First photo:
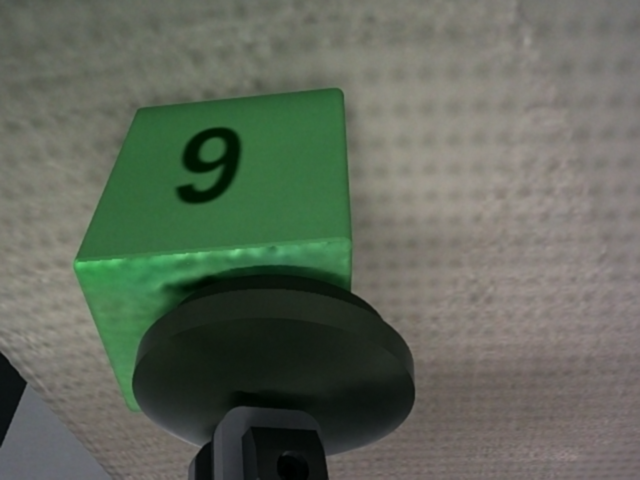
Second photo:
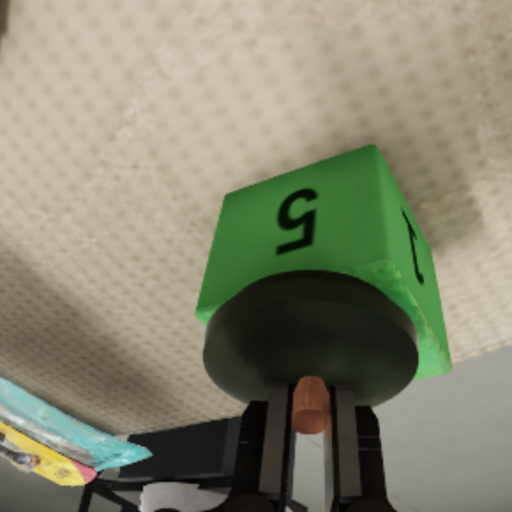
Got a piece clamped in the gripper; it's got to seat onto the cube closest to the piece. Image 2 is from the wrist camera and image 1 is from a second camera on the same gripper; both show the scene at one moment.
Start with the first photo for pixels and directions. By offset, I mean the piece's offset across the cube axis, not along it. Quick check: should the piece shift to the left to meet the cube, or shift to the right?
It should shift to the left.
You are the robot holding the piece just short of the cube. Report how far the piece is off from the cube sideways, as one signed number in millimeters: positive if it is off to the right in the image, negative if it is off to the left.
+14 mm
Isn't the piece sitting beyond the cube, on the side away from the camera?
No
